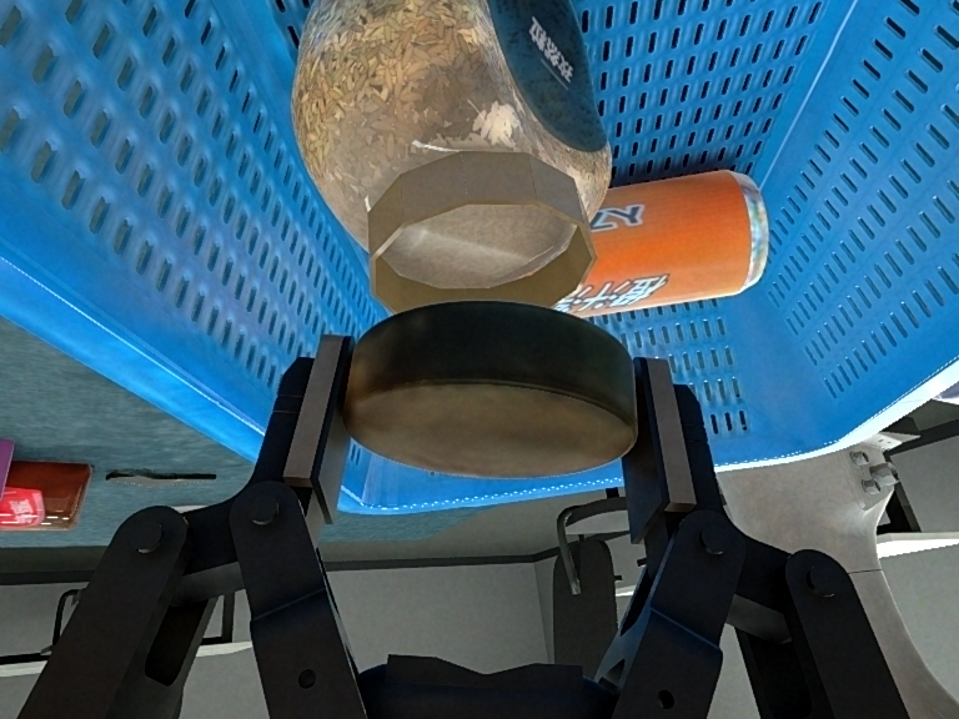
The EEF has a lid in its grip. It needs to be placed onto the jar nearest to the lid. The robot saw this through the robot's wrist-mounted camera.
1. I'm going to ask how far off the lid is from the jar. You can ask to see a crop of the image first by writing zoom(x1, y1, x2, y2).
zoom(320, 40, 710, 430)
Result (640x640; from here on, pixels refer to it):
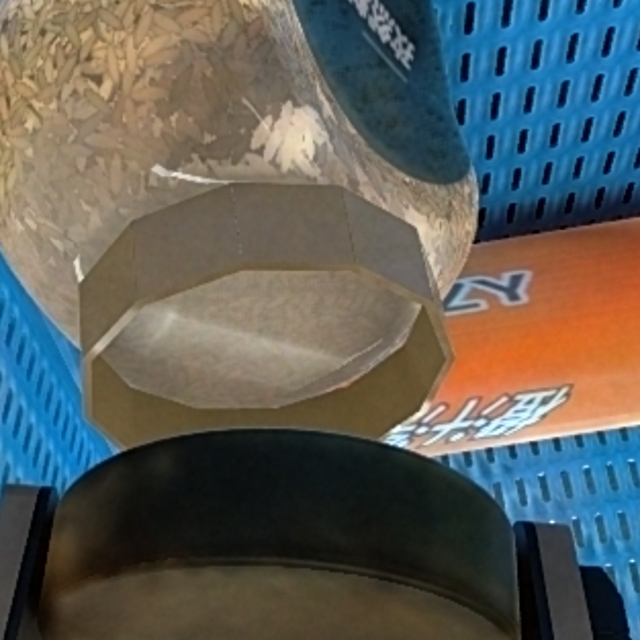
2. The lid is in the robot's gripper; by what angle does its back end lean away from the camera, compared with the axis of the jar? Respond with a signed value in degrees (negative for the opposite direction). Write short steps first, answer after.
If it were straight, the lid would be seen about 65° from end-on
It's seen about 65° from end-on
Its back end leans 65 - 65 = 0°
Answer: 0
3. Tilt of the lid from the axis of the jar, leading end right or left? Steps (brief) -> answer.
Leading end at [282, 544]
10 mm back along its center line: [279, 608]
If it were straight, that would be at [291, 608]
The difference has a component of 11.7 px left
At about 7.08 px/mm, that's 11.7 / 7.08 = 1.7 mm
Its back end leans asin(1.7 / 10) = 10° that way, so its leading end points right
Answer: Right
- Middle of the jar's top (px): [266, 388]
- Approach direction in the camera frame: [-0.11, -0.89, 0.44]
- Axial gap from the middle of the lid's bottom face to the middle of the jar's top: 26.8 mm
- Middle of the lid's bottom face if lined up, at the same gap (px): [287, 542]
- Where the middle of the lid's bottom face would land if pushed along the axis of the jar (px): [262, 391]
